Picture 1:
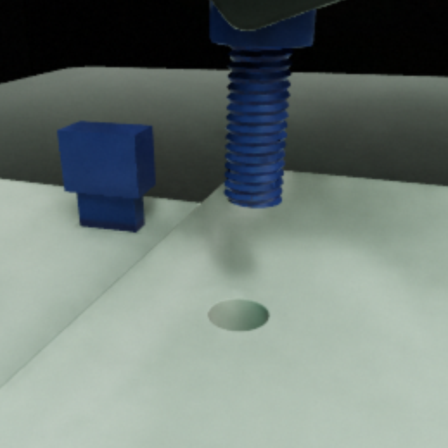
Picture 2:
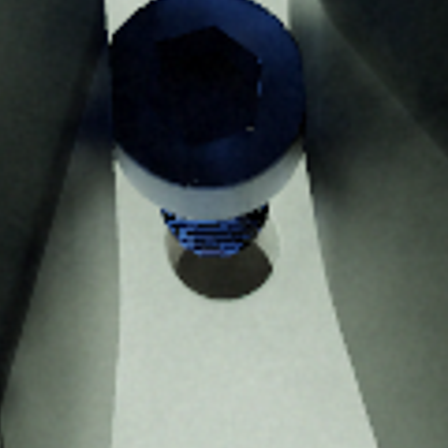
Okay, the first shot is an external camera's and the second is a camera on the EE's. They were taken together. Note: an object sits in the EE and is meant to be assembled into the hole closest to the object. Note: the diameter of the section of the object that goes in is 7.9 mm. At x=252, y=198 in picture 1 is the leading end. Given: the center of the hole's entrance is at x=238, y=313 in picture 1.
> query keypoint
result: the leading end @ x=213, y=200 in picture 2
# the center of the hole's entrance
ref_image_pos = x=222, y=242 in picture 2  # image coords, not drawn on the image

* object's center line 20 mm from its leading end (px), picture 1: x=260, y=42
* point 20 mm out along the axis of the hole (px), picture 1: x=240, y=187
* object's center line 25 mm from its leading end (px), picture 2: x=204, y=98
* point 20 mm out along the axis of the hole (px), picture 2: x=218, y=171
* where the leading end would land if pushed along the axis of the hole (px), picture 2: x=218, y=264
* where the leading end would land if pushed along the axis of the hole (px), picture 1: x=250, y=315
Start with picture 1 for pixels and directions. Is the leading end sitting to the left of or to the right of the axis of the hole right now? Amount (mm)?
right, 1.7 mm
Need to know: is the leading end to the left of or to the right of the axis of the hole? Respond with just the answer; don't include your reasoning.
right
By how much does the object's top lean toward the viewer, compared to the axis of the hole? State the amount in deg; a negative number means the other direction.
0
